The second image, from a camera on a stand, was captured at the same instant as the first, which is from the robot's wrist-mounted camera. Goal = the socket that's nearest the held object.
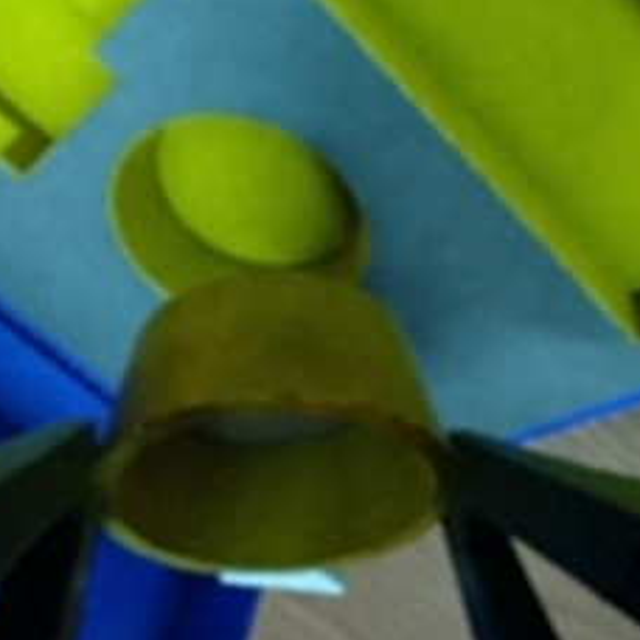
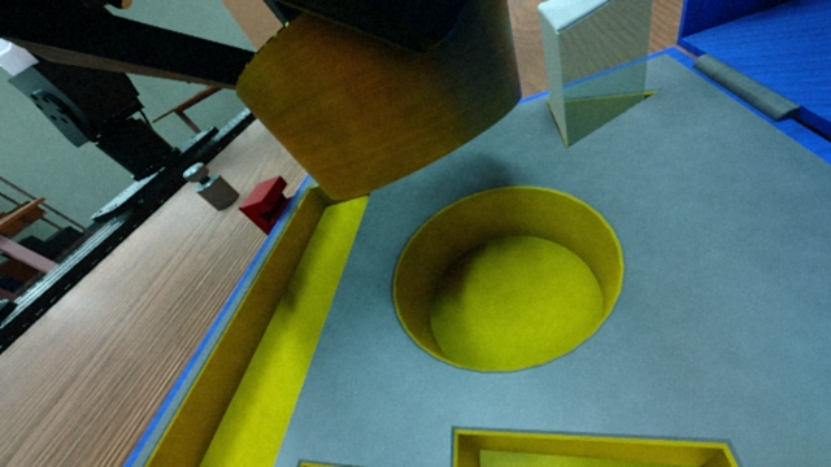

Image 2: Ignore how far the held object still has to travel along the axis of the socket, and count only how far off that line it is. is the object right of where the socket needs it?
no
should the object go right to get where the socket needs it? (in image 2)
yes
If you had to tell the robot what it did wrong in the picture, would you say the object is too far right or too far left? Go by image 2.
I'd say it's too far left.
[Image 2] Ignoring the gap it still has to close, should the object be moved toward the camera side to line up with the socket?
Yes
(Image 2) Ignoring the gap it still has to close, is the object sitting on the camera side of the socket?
No
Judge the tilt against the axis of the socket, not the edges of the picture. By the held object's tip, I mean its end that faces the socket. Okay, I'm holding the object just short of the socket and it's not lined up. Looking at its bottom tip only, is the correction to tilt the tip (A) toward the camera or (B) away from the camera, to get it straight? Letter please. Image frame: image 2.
B
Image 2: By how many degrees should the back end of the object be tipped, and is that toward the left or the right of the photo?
2°, toward the right.
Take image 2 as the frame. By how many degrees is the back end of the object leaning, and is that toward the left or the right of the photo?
2°, toward the left.
